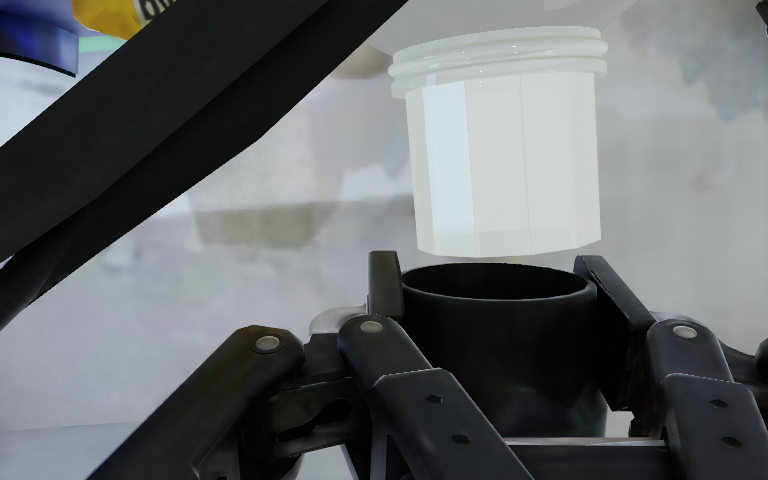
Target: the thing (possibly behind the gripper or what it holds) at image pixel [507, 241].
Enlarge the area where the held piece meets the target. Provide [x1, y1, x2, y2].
[290, 30, 740, 480]
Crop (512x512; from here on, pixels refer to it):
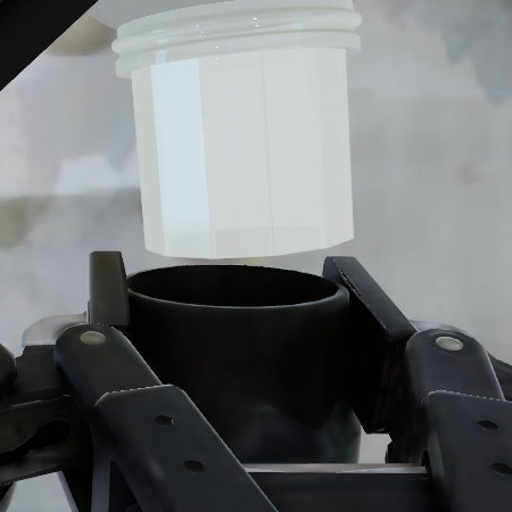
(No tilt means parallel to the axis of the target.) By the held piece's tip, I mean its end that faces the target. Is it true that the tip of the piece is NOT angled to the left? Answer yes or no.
yes
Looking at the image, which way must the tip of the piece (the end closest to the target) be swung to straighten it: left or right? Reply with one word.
left
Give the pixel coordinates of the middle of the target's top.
[247, 240]
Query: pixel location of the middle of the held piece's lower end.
[229, 282]
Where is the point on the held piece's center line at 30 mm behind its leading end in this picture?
[227, 422]
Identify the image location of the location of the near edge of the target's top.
[250, 258]
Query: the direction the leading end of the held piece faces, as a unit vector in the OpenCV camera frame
[-0.01, -0.99, -0.14]
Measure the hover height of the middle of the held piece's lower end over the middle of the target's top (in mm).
8.5 mm
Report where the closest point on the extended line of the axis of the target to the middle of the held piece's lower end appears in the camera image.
[250, 281]
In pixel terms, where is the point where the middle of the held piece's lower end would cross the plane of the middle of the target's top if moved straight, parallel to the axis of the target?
[226, 241]
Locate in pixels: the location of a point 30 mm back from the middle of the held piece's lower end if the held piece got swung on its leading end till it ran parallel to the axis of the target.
[238, 421]
